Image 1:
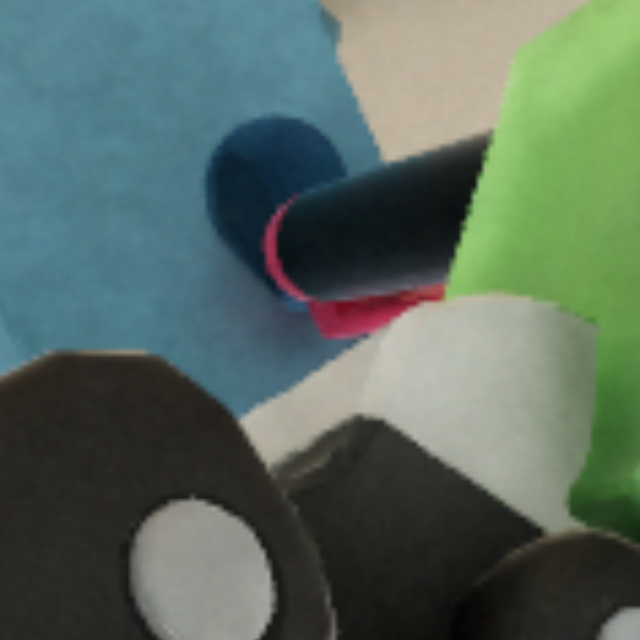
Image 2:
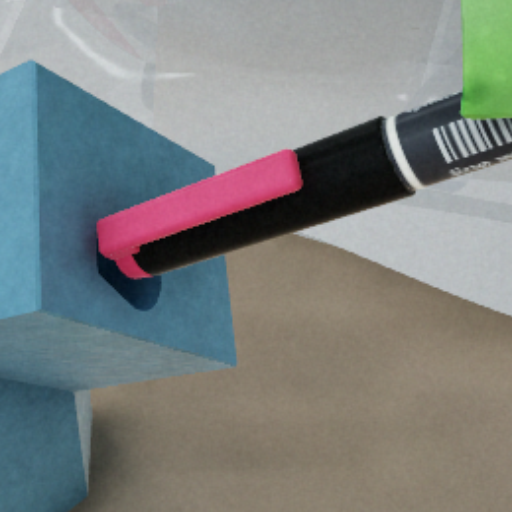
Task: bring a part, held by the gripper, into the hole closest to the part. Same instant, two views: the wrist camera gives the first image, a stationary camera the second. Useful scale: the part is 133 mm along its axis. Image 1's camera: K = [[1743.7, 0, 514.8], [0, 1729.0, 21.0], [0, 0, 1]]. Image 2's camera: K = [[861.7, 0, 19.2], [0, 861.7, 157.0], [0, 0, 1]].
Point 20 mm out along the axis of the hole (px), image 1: (397, 173)
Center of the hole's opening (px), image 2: (130, 262)
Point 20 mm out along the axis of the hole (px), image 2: (237, 235)
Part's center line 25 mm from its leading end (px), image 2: (260, 198)
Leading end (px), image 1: (318, 264)
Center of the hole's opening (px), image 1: (287, 209)
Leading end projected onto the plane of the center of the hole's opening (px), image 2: (109, 250)
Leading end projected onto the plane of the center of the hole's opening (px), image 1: (306, 267)
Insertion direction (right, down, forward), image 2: [-0.75, 0.28, 0.60]
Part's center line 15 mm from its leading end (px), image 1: (394, 246)
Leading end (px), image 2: (120, 247)
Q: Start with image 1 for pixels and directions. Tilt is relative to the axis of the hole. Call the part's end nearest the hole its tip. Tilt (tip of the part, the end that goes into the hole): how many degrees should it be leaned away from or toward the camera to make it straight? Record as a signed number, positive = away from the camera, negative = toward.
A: -4°
